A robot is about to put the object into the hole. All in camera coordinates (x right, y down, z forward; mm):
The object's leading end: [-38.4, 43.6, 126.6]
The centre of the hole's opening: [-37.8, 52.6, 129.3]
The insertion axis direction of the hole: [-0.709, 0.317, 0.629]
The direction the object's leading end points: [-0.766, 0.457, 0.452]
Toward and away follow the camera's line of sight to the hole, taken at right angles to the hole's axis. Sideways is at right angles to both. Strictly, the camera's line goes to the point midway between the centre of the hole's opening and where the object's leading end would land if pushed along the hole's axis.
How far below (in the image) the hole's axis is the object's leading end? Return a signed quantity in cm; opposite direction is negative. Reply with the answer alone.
-0.8
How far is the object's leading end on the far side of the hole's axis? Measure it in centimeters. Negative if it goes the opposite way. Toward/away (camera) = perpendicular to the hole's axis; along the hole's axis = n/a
-0.3
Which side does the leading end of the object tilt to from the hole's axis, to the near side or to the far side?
near side
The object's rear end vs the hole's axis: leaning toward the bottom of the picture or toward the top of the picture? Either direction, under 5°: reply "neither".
up
